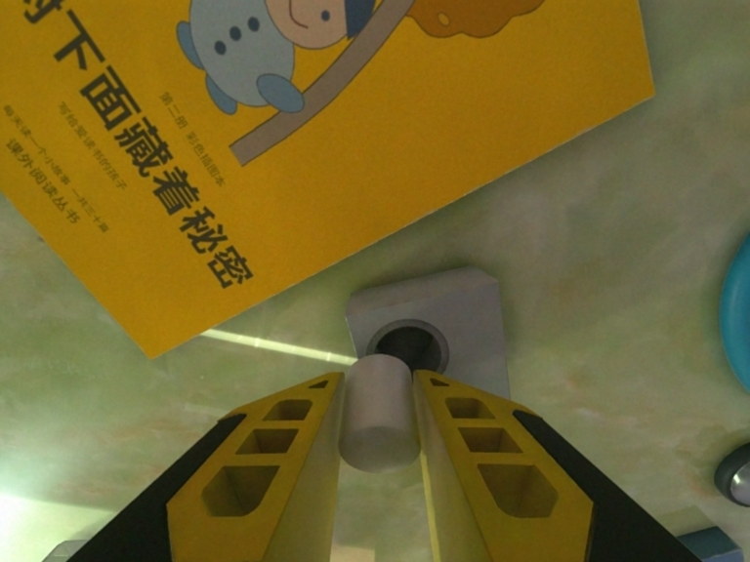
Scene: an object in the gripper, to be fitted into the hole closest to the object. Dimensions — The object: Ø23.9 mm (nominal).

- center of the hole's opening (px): [407, 357]
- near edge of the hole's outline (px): [404, 326]
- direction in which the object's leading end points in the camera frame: [0.01, -0.47, 0.88]
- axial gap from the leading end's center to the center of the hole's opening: 3.2 mm
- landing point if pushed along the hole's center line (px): [378, 372]
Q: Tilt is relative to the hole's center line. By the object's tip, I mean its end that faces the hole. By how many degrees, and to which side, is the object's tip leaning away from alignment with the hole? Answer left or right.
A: 2 degrees, right
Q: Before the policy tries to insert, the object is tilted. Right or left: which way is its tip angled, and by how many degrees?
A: Right, 2 degrees
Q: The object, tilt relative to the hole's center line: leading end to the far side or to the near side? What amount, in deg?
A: near side, 11°
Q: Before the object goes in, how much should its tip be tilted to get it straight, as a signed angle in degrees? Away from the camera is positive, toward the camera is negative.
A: +11°
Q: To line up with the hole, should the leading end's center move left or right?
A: right
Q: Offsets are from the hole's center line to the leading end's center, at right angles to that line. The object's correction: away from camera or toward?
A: Toward the camera.
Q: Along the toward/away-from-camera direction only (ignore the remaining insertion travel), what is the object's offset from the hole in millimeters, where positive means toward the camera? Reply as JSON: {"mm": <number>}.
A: {"mm": -5.8}
